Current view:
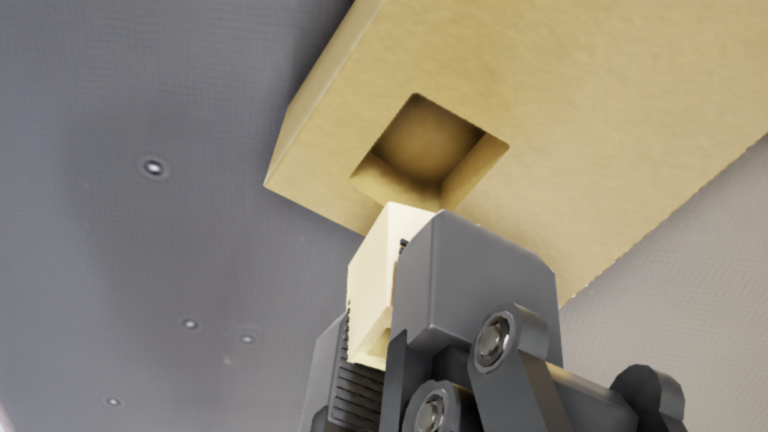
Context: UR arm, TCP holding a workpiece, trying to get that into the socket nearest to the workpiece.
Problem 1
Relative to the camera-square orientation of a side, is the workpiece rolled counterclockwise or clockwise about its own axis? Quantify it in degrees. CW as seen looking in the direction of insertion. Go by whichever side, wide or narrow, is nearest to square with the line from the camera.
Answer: 23 deg clockwise
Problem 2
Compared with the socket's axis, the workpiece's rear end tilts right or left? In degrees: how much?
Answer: 5 deg right
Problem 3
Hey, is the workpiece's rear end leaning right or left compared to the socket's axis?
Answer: Right
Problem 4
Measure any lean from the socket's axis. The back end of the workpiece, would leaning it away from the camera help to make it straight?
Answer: No
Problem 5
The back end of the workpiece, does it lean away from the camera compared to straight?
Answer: Yes
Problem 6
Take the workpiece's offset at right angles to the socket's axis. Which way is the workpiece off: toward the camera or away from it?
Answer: Away from the camera, 9 mm.
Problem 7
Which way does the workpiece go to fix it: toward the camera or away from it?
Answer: Toward the camera, 9 mm.
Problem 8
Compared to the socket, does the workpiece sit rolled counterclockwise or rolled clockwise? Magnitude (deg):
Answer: 9 deg counterclockwise
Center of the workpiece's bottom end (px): (411, 248)
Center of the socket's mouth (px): (423, 167)
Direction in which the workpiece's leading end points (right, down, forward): [0.01, -0.77, 0.63]
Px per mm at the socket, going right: 7.4
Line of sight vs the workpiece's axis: 53 deg
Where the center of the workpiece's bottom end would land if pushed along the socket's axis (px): (414, 214)
